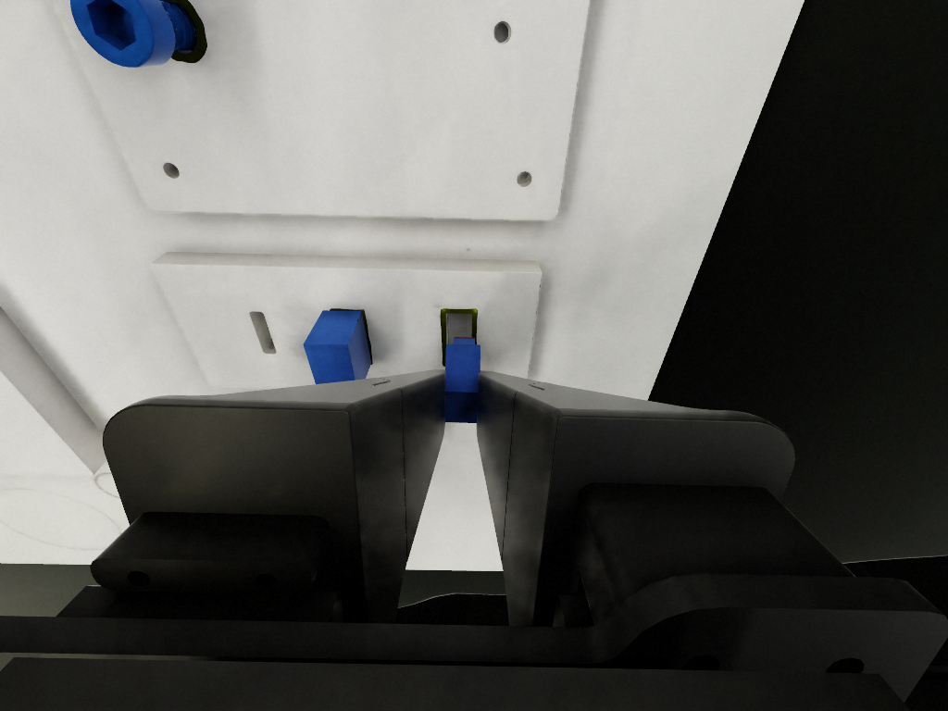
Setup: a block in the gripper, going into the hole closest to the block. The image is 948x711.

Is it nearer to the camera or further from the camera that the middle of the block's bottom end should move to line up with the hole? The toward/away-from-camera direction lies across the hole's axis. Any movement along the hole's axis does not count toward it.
Nearer

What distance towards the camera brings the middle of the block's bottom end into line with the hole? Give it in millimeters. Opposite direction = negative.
+4

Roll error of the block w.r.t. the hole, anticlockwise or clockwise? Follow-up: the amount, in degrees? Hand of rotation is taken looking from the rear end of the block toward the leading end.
Clockwise, 1 degree

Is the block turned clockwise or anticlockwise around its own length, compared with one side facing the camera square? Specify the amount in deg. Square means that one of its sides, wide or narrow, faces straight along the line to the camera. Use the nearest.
Anticlockwise, 1 degree

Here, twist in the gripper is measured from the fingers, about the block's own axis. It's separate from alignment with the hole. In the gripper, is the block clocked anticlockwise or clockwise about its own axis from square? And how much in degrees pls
Clockwise, 1 degree

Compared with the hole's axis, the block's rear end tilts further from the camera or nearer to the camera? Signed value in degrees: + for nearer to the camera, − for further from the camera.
+13

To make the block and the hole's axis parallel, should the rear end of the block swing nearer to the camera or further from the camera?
Further
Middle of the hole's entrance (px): [458, 339]
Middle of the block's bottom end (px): [463, 363]
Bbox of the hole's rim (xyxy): [445, 313, 472, 364]
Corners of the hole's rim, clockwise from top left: [445, 313], [472, 313], [471, 364], [446, 363]
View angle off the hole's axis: 36 degrees
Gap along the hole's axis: 7 mm
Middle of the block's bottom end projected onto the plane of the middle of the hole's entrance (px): [463, 349]
